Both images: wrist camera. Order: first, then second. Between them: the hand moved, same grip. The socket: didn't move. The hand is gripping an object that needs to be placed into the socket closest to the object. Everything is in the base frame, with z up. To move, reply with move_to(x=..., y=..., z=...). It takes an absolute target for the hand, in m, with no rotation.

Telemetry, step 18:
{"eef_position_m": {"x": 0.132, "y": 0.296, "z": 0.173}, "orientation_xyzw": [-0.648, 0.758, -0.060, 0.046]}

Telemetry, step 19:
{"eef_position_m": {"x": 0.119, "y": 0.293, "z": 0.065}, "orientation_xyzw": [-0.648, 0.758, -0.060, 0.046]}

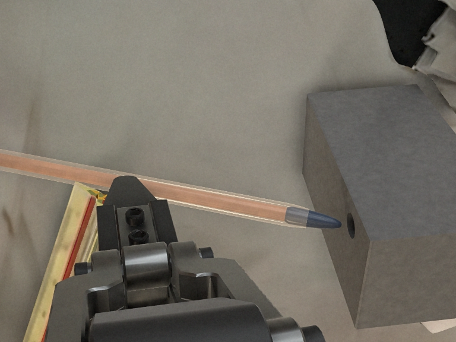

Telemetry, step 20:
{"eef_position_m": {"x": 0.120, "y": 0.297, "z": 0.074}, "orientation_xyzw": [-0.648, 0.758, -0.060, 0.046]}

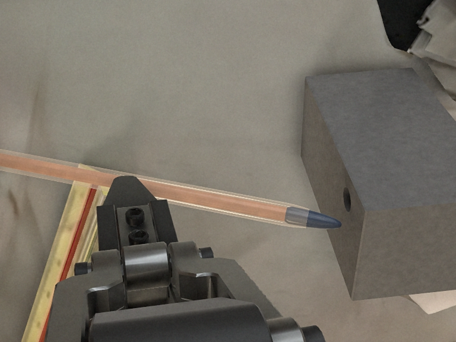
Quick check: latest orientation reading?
[-0.648, 0.758, -0.060, 0.046]

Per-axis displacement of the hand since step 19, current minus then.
{"x": 0.001, "y": 0.004, "z": 0.009}

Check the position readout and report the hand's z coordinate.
0.074
